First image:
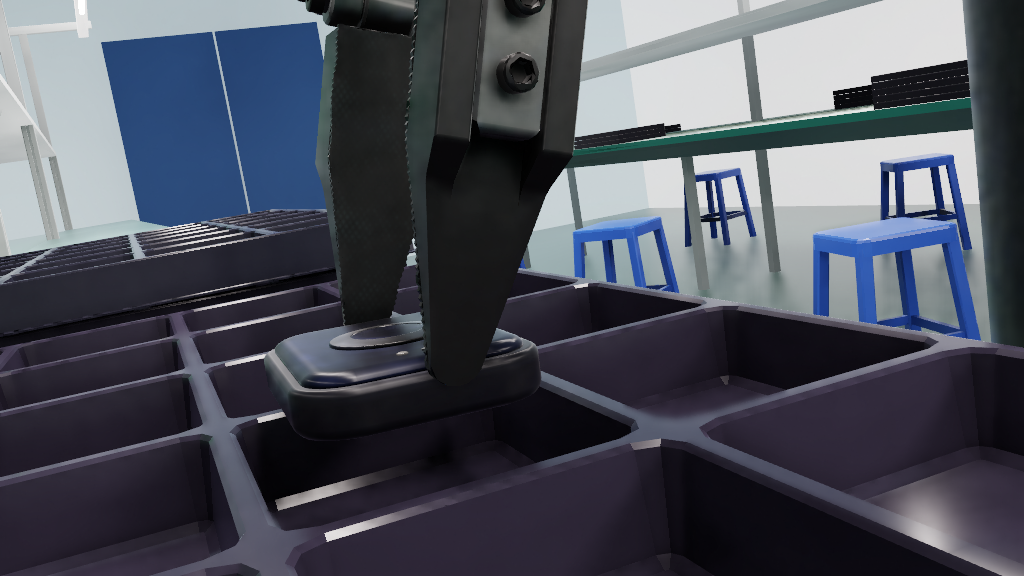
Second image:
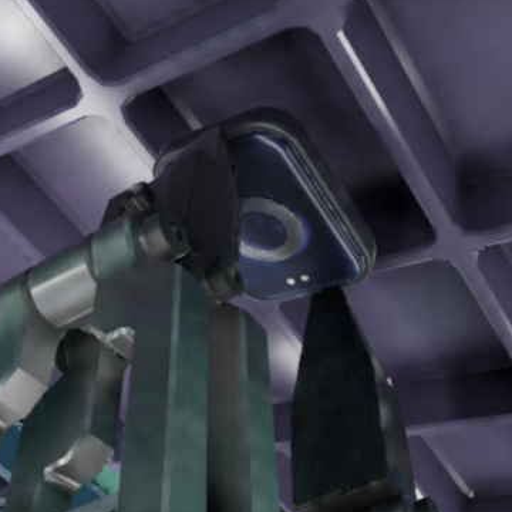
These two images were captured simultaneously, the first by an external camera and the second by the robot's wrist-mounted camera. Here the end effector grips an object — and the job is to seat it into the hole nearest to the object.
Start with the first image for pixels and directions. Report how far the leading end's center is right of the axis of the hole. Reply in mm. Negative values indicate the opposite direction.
-1.5
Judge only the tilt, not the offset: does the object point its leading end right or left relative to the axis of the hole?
left
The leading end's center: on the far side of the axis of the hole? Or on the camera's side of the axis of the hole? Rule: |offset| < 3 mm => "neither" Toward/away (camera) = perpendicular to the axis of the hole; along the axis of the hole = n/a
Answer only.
neither
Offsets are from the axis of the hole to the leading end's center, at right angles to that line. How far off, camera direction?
2.2 mm too close to the camera.
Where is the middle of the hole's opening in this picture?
[412, 426]
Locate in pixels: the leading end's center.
[397, 392]
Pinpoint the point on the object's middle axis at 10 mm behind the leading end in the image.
[388, 335]
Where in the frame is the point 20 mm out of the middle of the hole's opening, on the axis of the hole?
[391, 315]
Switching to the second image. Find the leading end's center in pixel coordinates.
[270, 201]
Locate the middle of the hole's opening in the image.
[280, 175]
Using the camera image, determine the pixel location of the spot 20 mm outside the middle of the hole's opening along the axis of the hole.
[259, 230]
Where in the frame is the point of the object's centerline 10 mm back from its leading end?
[261, 229]
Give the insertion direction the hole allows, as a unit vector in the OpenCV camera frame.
[0.23, -0.65, 0.73]
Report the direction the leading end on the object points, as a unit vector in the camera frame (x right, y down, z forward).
[0.20, -0.64, 0.74]
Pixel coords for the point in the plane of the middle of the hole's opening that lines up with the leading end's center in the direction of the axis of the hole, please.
[277, 183]
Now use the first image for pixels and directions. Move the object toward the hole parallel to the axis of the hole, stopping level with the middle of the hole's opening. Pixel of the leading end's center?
[404, 431]
